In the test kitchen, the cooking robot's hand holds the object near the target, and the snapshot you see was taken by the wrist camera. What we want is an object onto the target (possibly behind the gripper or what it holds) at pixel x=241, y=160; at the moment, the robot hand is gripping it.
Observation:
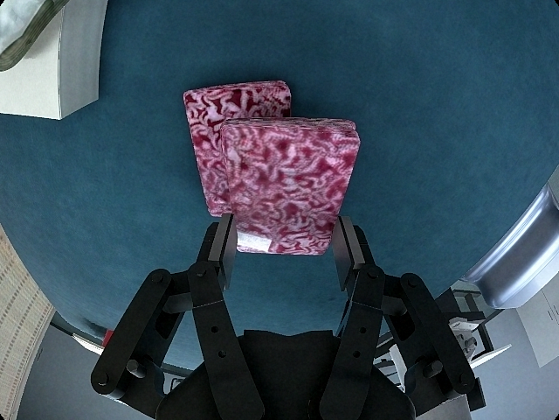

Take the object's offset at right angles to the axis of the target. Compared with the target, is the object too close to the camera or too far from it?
Too far
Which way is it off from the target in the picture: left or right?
Right
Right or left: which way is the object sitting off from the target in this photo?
right
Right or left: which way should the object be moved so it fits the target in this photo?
left
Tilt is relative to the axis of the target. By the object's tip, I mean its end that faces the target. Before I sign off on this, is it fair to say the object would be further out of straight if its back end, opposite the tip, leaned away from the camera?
Yes
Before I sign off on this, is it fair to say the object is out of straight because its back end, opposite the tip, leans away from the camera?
Yes
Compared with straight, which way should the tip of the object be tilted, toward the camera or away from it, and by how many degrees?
Away from the camera, 6.9°
